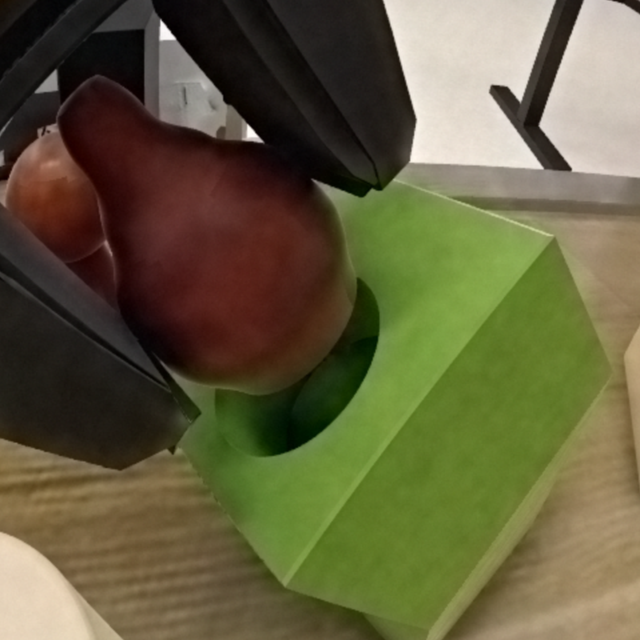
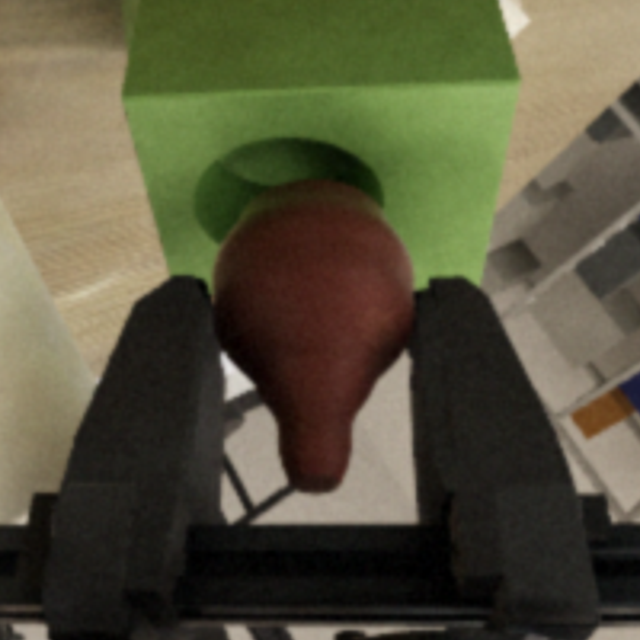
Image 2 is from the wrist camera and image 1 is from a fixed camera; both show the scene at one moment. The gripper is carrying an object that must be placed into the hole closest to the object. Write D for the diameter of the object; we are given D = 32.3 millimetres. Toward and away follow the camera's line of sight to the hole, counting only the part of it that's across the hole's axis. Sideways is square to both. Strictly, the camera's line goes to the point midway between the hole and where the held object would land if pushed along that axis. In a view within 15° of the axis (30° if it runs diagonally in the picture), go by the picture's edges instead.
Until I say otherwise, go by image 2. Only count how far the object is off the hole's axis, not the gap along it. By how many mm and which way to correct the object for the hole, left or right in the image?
4.0 mm left
